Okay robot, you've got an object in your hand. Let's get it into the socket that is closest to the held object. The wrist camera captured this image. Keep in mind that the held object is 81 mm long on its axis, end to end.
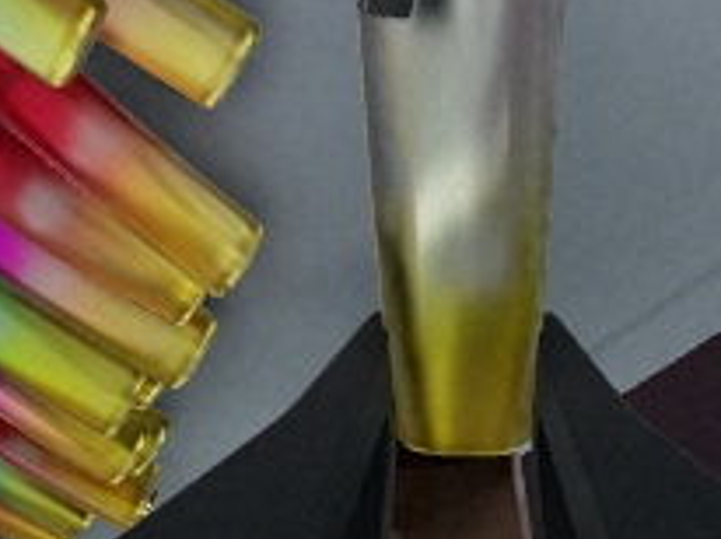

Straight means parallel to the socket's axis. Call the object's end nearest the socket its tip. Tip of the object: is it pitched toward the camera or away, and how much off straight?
Away, 10.1°
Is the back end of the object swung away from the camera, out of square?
No
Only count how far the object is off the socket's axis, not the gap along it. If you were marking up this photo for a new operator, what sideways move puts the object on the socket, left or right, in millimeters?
Left, 8.7 mm
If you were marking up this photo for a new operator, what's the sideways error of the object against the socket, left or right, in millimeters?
Right, 8.7 mm
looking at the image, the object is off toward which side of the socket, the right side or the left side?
the right side
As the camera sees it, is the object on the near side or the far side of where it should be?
the near side
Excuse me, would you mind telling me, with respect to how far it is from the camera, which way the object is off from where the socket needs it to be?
Too near the camera
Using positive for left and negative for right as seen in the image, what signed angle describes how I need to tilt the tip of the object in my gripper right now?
-5.7°
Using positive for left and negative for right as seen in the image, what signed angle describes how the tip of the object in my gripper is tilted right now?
5.7°
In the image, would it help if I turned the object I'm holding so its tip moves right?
Yes
